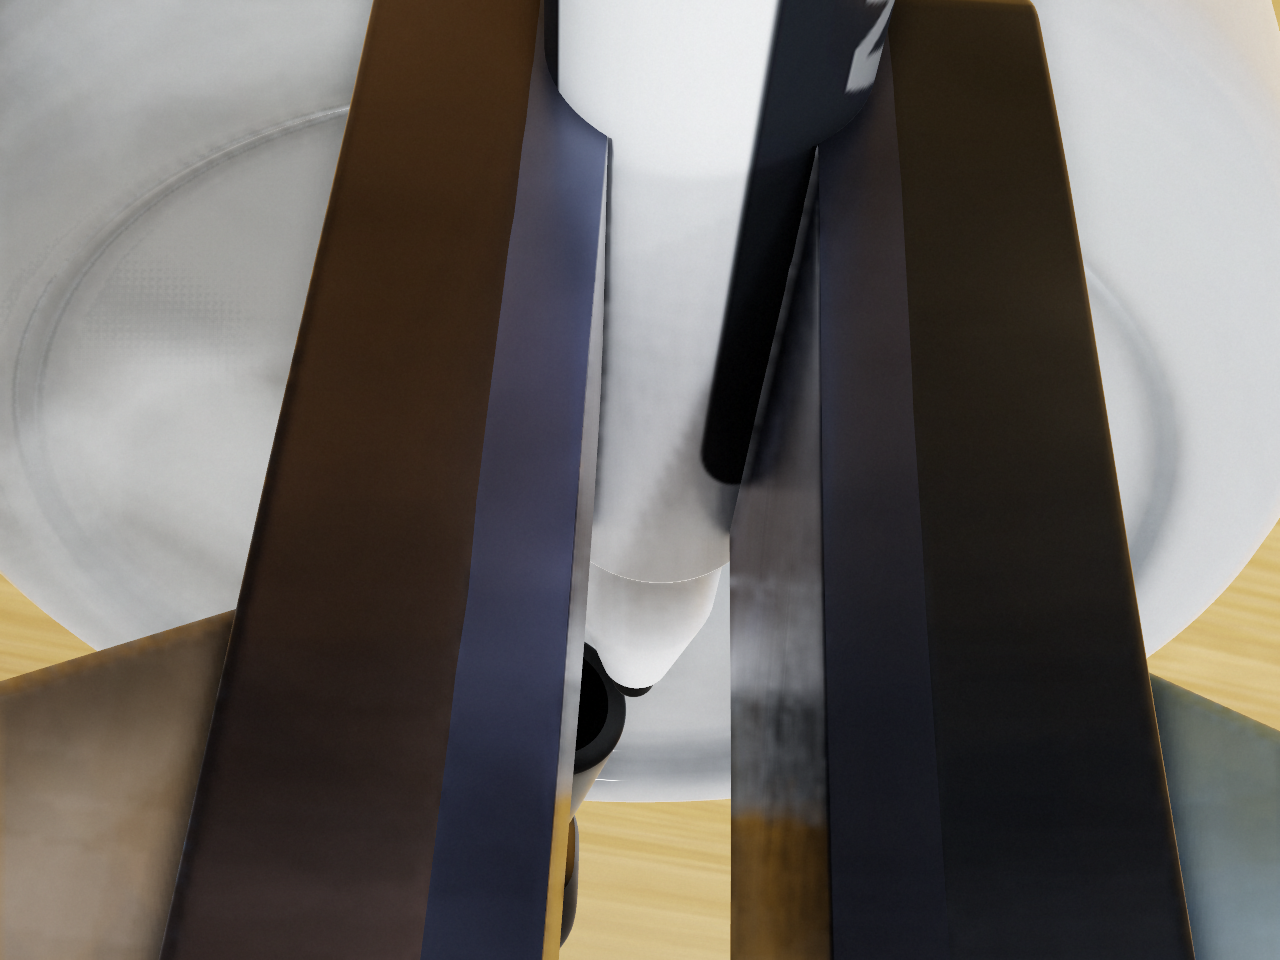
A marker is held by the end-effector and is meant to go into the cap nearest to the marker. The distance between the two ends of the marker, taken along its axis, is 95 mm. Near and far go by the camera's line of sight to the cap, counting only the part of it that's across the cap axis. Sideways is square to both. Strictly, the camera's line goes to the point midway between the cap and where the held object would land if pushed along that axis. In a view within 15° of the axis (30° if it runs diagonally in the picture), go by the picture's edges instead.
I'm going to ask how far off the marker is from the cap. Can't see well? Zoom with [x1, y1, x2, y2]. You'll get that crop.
[330, 280, 1010, 960]
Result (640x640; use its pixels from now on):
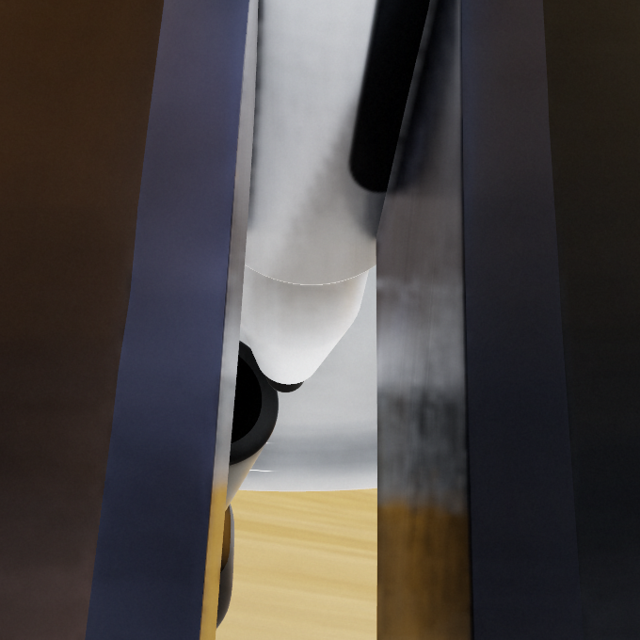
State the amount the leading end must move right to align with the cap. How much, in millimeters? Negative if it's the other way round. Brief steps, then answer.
Leading end at [284, 385], cap at [205, 393]
Gap along the axis ≈ 5.8 mm
Pushed straight in, it lands at [259, 427]
Its miss has a component of 63.9 px right
Scale that way ≈ 15.77 px/mm
Offset = 63.9 / 15.77 = 4.1 mm
Answer: -4.1
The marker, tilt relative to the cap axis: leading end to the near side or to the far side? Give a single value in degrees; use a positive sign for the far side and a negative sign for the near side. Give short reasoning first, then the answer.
Leading end at [284, 385]
30 mm back along its center line: [321, 82]
If it were straight, that would be at [470, 65]
The difference has a component of 72.1 px to the near side
At about 16.67 px/mm, that's 72.1 / 16.67 = 4.3 mm
Its tail end leans asin(4.3 / 30) = 8° that way, so its leading end points to the far side
Answer: 8
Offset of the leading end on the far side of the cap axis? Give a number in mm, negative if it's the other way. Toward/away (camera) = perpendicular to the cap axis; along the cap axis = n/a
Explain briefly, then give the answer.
Leading end at [284, 385], cap at [205, 393]
Gap along the axis ≈ 5.8 mm
Pushed straight in, it lands at [259, 427]
Its miss has a component of 4.6 px to the near side
Scale that way ≈ 13.84 px/mm
Offset = 4.6 / 13.84 = 0.3 mm
Answer: -0.3
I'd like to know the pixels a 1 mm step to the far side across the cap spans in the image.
13.8
